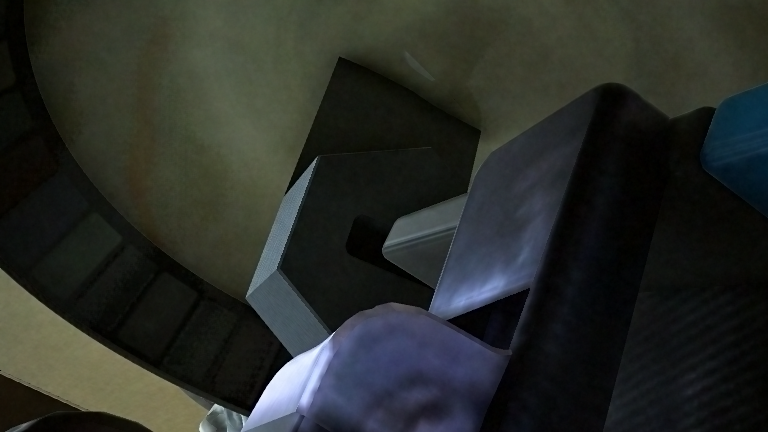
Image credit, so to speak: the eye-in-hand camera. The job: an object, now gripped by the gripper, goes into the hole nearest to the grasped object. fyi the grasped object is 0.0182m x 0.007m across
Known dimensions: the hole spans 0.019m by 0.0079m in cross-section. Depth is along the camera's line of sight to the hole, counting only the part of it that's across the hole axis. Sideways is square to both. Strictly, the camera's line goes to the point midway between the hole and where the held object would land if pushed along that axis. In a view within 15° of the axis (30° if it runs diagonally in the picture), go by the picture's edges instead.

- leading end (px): (435, 266)
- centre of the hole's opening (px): (399, 252)
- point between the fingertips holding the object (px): (663, 202)
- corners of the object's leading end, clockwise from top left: (395, 214), (492, 276), (474, 316), (375, 255)
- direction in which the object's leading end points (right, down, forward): [-0.40, 0.16, 0.90]
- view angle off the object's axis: 28°

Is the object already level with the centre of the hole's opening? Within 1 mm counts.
no
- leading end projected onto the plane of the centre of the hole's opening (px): (387, 292)
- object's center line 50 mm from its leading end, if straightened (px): (658, 143)

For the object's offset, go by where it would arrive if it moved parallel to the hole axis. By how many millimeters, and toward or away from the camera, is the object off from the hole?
5.9 mm toward the camera.

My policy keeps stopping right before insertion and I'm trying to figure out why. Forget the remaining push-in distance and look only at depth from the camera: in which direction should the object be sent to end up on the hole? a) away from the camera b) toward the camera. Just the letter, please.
a

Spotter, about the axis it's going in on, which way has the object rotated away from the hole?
Clockwise

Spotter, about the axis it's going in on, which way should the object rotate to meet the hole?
Counterclockwise

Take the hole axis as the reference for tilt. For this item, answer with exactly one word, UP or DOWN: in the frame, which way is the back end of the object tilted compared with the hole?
DOWN

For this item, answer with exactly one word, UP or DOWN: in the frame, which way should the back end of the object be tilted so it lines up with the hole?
UP
